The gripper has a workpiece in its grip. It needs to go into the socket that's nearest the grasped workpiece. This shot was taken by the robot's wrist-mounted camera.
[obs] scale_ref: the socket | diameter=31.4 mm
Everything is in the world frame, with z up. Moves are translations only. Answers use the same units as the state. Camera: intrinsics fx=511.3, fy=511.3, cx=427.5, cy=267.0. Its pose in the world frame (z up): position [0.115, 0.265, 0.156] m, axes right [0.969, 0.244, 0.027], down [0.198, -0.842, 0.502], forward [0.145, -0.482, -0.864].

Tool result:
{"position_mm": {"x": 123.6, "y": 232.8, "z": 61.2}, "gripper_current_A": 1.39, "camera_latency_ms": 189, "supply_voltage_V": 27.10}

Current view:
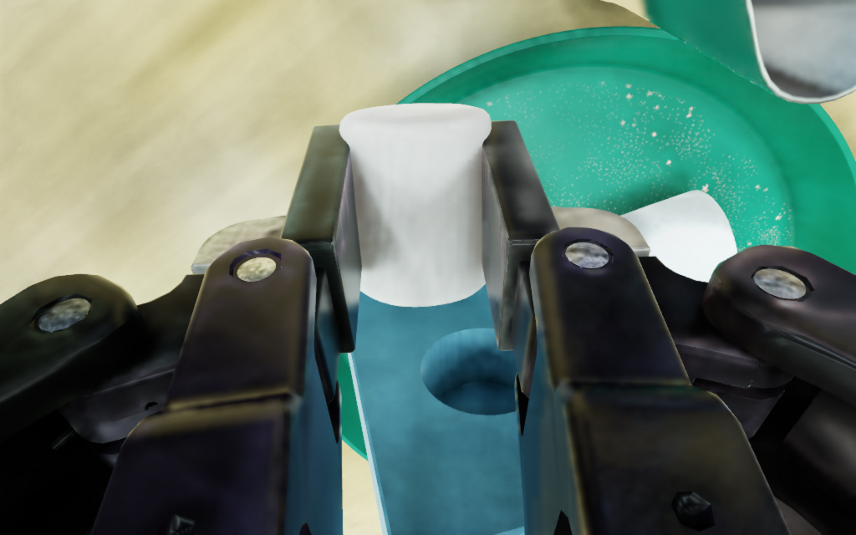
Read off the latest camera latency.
189 ms
